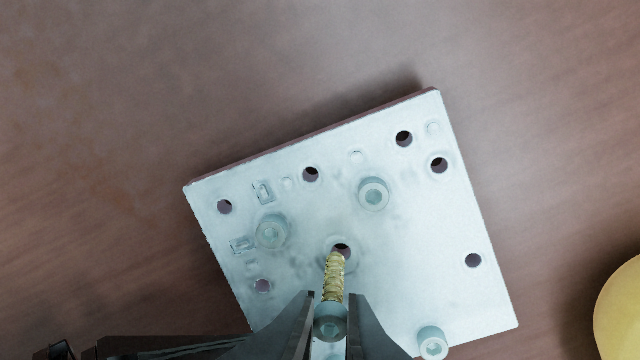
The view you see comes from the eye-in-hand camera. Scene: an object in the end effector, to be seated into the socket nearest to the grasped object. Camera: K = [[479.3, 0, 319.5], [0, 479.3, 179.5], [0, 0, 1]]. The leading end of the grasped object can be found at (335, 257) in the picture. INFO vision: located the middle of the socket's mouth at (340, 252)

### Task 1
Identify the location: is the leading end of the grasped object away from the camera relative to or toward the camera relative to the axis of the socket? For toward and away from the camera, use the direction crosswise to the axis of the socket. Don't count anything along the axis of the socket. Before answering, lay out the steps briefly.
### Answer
Leading end at (335, 257), socket at (340, 252)
Gap along the axis ≈ 2.4 mm
Pushed straight in, it lands at (335, 255)
Its miss has a component of 3.4 px away from the camera
Scale that way ≈ 2.16 px/mm
Offset = 3.4 / 2.16 = 1.6 mm
=> away
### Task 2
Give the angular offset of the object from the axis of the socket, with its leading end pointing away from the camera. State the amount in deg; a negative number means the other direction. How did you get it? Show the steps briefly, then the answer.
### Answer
Leading end at (335, 257)
30 mm back along its center line: (331, 304)
If it were straight, that would be at (332, 293)
The difference has a component of 11.4 px away from the camera
At about 2.46 px/mm, that's 11.4 / 2.46 = 4.6 mm
Its rear end leans asin(4.6 / 30) = 9° that way, so its leading end points toward the camera
=> -9
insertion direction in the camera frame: [0.07, -0.27, 0.96]
